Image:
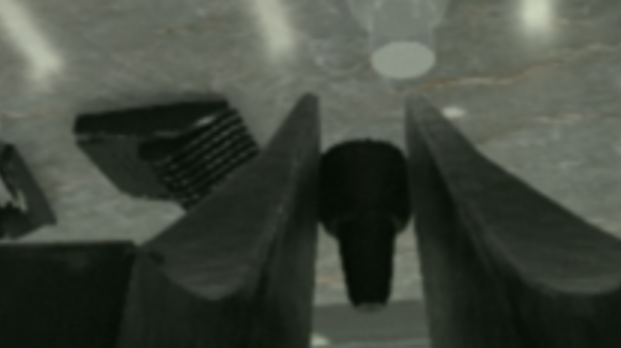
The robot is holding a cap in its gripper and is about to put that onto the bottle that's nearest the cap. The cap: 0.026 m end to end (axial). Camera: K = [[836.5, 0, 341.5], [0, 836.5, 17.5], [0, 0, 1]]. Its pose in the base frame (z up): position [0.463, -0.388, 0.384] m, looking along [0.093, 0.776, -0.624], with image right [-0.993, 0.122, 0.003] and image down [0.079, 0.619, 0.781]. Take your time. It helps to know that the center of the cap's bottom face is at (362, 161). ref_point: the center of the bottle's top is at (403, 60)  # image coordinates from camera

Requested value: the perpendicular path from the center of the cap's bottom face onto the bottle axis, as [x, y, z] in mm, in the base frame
[-8.1, -2.5, 0.0]
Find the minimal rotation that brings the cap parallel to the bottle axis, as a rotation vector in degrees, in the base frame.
[-1, 2, 0]
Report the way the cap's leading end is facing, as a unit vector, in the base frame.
[0.03, 0.01, -1.00]
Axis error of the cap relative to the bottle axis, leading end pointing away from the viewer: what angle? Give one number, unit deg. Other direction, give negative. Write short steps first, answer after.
Leading end at (362, 161)
20 mm back along its center line: (368, 273)
If it were straight, that would be at (364, 274)
The difference has a component of 0.7 px toward the viewer
At about 2.46 px/mm, that's 0.7 / 2.46 = 0.3 mm
Its back end leans asin(0.3 / 20) = 1° that way, so its leading end points away from the viewer
So: +1
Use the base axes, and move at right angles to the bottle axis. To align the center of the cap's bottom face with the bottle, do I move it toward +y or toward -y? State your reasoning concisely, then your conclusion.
Move to the right ≈ 8.0 mm, along [-1.00, 0.06, 0.00]
Move away from the viewer ≈ -3.0 mm, along [0.06, 1.00, 0.00]
y: 8.0 × 0.06 + -3.0 × 1.0 = -2.5 mm
So: -y
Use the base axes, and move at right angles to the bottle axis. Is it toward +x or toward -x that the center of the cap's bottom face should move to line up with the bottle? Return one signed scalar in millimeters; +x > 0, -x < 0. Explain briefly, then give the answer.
Move to the right ≈ 8.0 mm, along [-1.00, 0.06, 0.00]
Move away from the viewer ≈ -3.0 mm, along [0.06, 1.00, 0.00]
x: 8.0 × -1.0 + -3.0 × 0.06 = -8.2 mm
So: -8.2
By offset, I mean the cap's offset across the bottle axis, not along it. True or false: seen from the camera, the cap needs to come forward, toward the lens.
True
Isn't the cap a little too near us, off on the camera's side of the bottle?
No
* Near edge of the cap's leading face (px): (360, 138)
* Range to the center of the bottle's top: 15.4 cm
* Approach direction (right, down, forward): [0.00, -0.78, 0.62]
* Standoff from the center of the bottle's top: 18.9 mm
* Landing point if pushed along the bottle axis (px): (360, 71)
